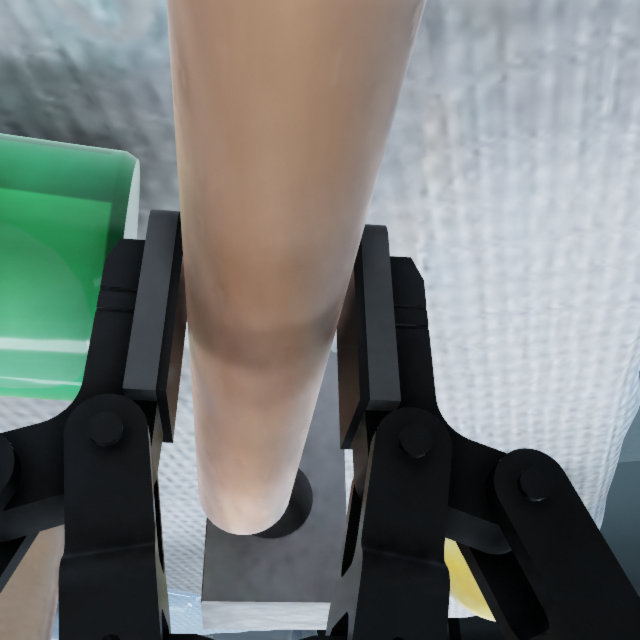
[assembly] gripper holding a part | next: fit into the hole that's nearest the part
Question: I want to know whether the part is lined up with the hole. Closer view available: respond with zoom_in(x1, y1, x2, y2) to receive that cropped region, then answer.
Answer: zoom_in(110, 320, 420, 630)
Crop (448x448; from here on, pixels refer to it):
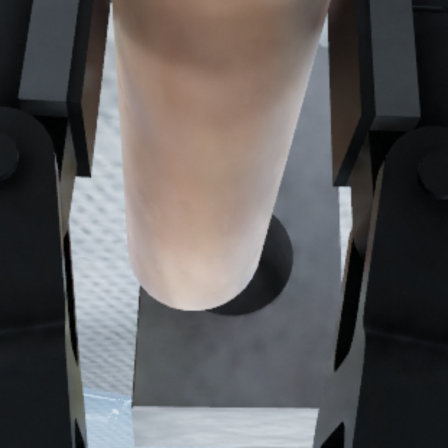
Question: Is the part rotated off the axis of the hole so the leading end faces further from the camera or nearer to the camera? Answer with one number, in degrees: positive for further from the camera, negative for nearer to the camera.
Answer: 1
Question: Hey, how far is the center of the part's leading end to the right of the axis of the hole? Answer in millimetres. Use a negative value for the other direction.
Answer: -9.1
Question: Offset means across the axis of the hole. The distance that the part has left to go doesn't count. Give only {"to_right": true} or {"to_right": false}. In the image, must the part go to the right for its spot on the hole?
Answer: {"to_right": true}
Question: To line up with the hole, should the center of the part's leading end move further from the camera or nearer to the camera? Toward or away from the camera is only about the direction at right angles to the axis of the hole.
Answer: further
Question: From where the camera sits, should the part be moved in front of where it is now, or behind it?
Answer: behind
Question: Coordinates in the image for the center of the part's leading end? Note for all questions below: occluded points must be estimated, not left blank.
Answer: [194, 248]
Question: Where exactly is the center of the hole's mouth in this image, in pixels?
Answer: [232, 255]
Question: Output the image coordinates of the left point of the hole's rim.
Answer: [170, 248]
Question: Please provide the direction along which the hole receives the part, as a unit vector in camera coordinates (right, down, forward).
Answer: [-0.11, 0.53, 0.84]
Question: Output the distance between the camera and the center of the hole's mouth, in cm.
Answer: 28.0 cm
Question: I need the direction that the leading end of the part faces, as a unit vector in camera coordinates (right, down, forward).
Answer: [-0.12, 0.51, 0.85]
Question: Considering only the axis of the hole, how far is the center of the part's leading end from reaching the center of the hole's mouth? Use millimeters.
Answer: 24.1 mm
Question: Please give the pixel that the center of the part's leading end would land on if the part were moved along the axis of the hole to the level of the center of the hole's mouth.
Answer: [191, 281]
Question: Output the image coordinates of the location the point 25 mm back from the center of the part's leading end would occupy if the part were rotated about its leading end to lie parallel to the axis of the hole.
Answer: [197, 208]
